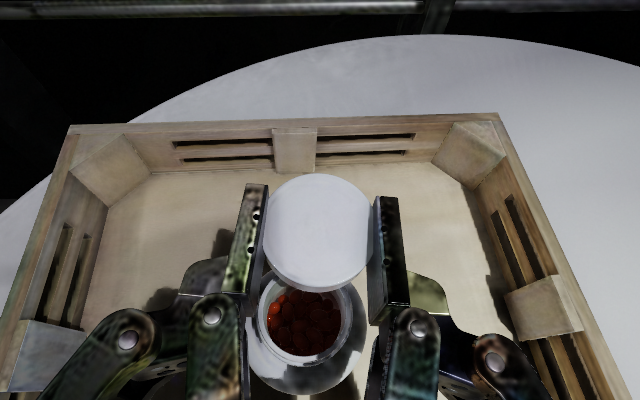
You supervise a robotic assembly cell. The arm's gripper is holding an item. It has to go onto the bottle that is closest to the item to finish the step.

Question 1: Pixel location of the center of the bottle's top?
(304, 309)

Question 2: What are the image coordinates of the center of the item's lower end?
(317, 235)

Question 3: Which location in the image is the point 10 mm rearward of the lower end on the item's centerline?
(319, 227)

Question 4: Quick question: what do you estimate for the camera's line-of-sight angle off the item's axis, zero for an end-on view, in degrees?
17°

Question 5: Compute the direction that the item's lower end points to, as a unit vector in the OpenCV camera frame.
[-0.07, 0.39, 0.92]

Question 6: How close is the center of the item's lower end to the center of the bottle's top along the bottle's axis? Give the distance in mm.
Unclear from nearly end-on: about 6 to 20 mm. A side view would help.

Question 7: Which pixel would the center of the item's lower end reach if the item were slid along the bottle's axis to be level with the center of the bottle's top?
(315, 251)

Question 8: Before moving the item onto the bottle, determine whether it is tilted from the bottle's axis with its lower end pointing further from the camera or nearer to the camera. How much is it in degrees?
Further, 6°

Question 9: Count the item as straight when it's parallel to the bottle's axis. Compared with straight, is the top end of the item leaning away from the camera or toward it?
Toward

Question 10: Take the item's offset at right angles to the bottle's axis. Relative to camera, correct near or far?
Near

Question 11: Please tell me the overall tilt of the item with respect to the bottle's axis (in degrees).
6°
